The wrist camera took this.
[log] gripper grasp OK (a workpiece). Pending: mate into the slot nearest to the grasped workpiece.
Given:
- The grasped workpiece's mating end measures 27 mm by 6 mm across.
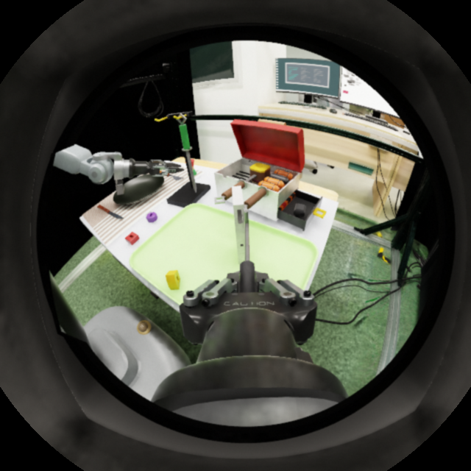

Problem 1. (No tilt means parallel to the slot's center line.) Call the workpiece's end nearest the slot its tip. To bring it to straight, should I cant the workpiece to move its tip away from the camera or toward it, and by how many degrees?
Tip toward the camera, 5°
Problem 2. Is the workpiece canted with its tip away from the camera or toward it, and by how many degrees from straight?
Tip away from the camera, 5°
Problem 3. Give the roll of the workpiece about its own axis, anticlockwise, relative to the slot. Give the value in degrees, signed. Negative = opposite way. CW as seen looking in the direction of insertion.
2
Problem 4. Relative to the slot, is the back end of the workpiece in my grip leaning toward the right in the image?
No
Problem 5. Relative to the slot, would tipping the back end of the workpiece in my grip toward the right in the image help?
Yes
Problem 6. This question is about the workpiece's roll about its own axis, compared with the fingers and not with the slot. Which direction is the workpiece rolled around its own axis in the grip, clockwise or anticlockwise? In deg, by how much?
Anticlockwise, 4°
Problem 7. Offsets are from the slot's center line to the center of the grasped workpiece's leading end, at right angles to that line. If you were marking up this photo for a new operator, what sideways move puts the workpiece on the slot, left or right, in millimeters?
Left, 10.2 mm
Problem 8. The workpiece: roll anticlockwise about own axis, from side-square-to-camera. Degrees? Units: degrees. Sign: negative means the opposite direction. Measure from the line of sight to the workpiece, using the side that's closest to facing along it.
3
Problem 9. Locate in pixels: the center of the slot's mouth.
[240, 216]
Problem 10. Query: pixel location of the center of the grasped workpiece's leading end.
[246, 217]
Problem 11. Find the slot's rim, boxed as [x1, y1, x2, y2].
[237, 209, 242, 223]
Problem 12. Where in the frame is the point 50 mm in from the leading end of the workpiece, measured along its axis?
[246, 238]
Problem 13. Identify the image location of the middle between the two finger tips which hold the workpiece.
[247, 272]
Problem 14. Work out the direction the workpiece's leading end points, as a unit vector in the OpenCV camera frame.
[0.04, -0.64, 0.77]
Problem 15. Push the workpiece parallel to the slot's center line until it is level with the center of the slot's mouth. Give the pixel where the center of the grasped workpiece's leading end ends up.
[246, 216]
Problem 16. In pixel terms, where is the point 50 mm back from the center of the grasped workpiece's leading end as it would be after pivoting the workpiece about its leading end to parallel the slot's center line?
[249, 240]
